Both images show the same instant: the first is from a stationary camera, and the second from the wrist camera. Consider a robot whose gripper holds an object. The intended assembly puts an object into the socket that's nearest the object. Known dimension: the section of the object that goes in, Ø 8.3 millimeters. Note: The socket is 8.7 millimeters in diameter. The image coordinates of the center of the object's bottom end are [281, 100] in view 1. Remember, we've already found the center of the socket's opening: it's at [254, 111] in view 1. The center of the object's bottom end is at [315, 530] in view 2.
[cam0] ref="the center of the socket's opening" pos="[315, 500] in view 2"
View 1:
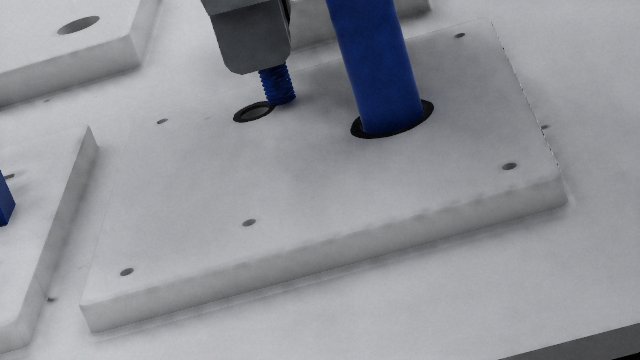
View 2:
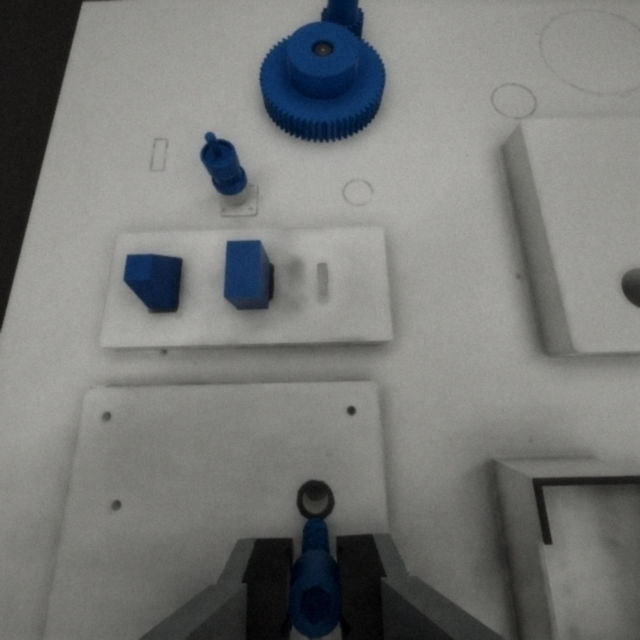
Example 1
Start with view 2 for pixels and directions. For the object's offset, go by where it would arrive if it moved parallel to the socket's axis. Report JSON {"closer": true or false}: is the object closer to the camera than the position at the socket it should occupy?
{"closer": false}
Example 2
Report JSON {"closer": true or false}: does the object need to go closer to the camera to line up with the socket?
{"closer": true}
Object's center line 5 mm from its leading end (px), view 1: [276, 83]
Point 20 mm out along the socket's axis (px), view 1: [232, 47]
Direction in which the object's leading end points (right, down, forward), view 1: [0.28, 0.88, 0.39]
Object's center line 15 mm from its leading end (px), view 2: [315, 562]
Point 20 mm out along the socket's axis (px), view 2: [313, 535]
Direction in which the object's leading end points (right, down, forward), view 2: [-0.01, 0.21, 0.98]
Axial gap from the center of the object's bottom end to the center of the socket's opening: 1.1 mm
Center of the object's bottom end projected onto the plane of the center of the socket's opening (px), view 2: [315, 528]
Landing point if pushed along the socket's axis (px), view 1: [283, 103]
